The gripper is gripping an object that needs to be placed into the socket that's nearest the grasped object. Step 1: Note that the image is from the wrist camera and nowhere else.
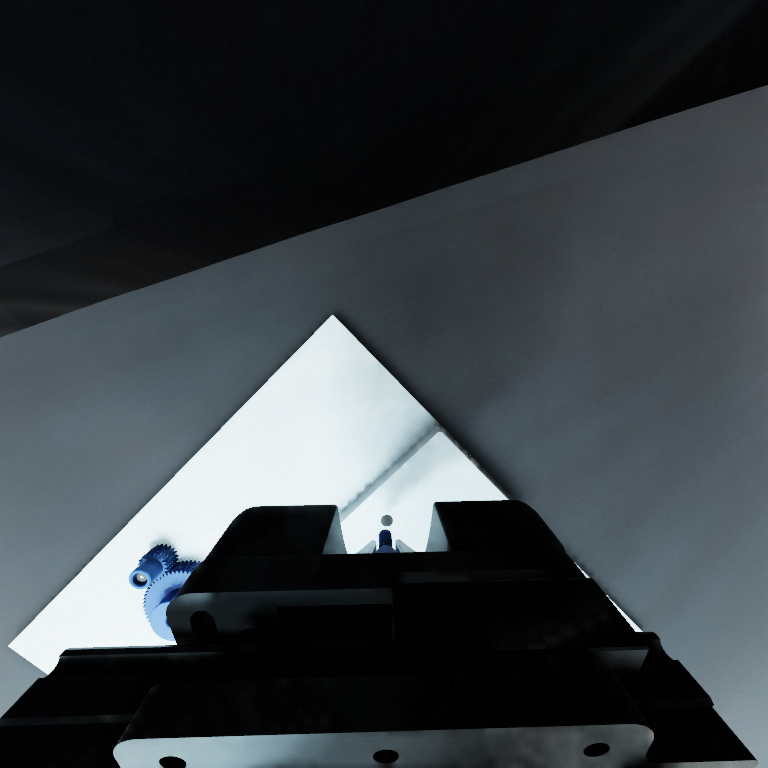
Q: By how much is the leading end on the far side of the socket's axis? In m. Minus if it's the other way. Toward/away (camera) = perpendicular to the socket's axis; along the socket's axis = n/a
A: -0.0036
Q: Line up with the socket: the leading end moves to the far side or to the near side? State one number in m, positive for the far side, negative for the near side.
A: 0.0036
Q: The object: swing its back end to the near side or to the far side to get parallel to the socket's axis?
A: Far side
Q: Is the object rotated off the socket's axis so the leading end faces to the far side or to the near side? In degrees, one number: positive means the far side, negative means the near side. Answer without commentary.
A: 9
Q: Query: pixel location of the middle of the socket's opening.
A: (386, 520)
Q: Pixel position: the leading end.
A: (385, 535)
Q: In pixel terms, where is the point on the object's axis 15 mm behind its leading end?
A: (385, 550)
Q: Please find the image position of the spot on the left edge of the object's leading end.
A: (378, 535)
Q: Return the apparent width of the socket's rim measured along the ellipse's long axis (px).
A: 12 px
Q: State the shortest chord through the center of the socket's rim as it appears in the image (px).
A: 11 px
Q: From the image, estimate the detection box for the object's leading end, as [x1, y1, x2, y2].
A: [378, 528, 391, 541]
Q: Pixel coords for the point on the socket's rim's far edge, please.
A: (387, 526)
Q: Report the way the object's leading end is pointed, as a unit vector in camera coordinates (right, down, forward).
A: [-0.02, 0.04, 1.00]
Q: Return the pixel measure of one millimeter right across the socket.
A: 1.4
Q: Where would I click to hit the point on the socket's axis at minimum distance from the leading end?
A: (387, 540)
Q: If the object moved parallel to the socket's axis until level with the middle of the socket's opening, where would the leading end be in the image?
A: (384, 516)
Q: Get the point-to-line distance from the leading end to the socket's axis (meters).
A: 0.0040 m
